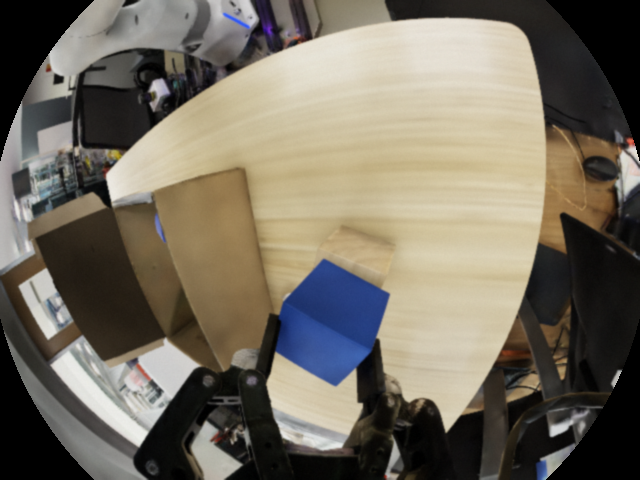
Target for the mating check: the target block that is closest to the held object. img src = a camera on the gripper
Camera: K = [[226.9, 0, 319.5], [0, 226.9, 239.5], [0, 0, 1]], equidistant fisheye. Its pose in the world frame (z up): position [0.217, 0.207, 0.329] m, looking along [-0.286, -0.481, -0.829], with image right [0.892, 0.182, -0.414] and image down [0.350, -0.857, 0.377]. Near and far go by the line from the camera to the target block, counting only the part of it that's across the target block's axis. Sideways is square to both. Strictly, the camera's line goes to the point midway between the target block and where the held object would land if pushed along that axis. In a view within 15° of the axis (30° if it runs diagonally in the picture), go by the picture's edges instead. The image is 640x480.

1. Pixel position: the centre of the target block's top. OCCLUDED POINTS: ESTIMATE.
[342, 289]
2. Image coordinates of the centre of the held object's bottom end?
[343, 300]
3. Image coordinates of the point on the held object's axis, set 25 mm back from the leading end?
[330, 322]
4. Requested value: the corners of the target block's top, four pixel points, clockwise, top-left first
[317, 247], [387, 275], [364, 325], [306, 299]
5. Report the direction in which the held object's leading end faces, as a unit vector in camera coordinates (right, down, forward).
[0.42, -0.38, 0.83]
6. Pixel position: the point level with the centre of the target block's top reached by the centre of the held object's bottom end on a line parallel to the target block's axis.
[345, 297]
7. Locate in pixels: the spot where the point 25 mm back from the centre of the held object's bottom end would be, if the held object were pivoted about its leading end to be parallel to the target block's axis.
[330, 323]
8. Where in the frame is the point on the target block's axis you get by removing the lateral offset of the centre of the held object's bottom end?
[340, 293]
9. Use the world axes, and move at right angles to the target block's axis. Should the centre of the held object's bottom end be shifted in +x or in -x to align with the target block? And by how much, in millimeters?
4.2 mm -x
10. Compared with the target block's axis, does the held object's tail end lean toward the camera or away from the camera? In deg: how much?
0°
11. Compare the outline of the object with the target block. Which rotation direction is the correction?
Counterclockwise
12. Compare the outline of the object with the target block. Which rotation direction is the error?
Clockwise
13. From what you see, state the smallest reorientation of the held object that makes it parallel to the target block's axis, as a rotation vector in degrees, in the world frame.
[0, 0, 0]
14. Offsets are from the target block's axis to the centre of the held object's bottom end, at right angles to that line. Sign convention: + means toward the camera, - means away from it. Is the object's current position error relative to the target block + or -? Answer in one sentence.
The error is -.
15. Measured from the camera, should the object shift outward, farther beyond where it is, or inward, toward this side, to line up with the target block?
Inward
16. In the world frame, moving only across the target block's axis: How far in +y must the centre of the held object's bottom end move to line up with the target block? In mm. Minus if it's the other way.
5.3
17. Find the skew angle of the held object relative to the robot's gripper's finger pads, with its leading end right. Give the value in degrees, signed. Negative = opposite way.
23
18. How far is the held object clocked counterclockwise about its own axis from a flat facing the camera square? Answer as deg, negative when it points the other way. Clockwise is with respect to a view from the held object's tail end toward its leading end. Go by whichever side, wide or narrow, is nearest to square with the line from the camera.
1
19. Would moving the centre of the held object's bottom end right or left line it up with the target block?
left
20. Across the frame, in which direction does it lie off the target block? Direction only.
right
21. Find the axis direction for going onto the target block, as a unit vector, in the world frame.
[0.00, 0.00, -1.00]
